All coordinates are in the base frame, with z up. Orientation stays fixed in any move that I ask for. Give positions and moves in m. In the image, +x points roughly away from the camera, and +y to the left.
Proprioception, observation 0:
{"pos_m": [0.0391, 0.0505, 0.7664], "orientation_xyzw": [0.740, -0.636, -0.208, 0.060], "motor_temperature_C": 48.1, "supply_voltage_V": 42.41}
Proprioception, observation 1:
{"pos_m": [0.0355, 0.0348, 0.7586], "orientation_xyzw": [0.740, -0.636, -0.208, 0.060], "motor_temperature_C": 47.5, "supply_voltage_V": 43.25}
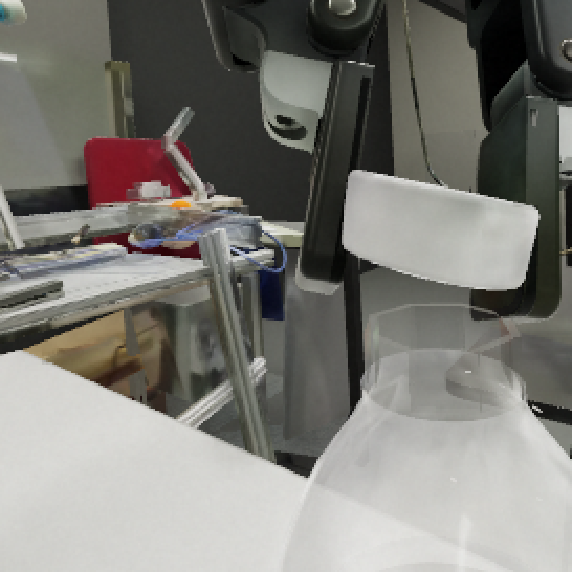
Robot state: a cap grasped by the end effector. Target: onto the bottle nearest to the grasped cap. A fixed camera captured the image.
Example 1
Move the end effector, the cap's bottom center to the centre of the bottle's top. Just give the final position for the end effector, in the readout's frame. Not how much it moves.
[0.0339, 0.0335, 0.7488]
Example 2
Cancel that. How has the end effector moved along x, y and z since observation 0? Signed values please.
[-0.0036, -0.0157, -0.0078]
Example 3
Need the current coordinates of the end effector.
[0.0355, 0.0348, 0.7586]
